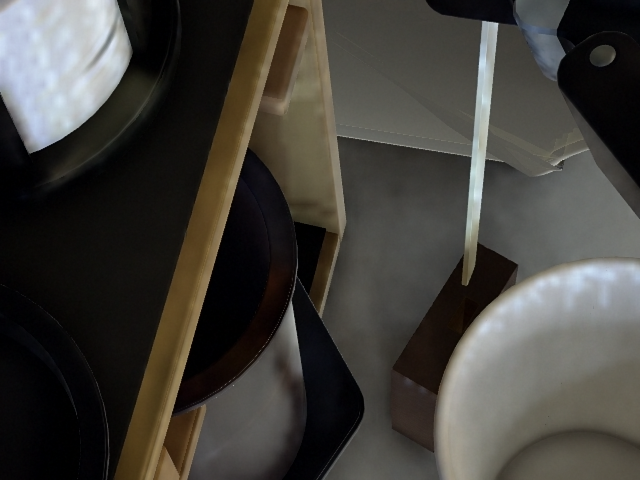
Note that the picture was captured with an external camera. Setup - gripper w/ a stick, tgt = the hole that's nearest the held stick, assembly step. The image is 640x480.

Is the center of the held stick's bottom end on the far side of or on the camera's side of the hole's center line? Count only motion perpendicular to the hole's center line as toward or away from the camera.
far side
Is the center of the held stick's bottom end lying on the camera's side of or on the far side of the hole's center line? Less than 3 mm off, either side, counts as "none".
far side
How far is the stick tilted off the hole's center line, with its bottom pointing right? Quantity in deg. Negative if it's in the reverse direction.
0
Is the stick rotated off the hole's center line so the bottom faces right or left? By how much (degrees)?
0 degrees
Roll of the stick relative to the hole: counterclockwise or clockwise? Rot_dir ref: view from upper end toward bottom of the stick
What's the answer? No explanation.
counterclockwise
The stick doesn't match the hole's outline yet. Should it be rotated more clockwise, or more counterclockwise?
It should be rotated more clockwise.
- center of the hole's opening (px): [463, 315]
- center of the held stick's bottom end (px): [468, 276]
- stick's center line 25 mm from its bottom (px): [471, 241]
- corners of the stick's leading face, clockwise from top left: [470, 264], [475, 265], [466, 288], [461, 286]
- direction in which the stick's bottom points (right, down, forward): [0.04, 0.35, 0.93]
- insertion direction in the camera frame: [0.04, 0.35, 0.93]
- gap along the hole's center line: 17 mm
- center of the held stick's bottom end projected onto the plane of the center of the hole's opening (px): [466, 296]
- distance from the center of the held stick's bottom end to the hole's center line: 5 mm
